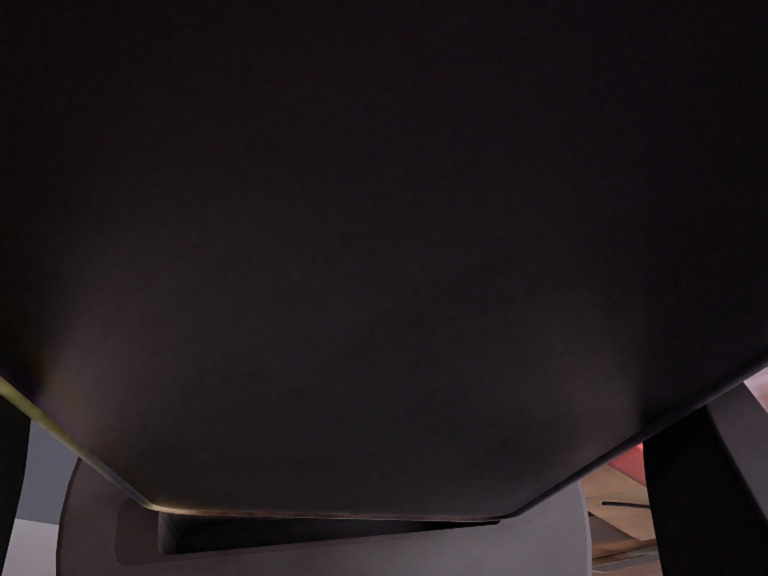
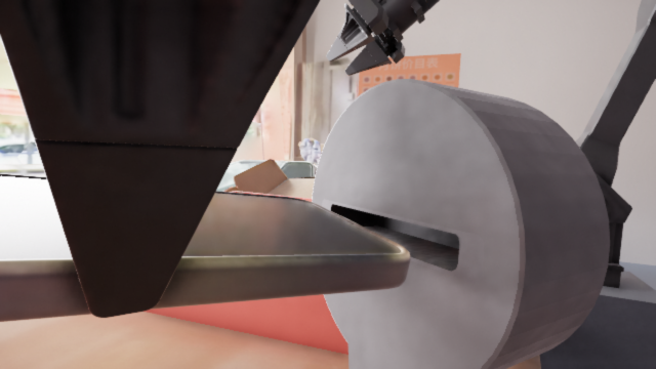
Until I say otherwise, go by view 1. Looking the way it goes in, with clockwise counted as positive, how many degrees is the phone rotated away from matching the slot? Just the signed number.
+7
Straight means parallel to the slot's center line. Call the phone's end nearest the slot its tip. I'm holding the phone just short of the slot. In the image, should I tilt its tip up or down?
Down
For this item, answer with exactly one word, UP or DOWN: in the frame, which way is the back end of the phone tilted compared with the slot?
DOWN
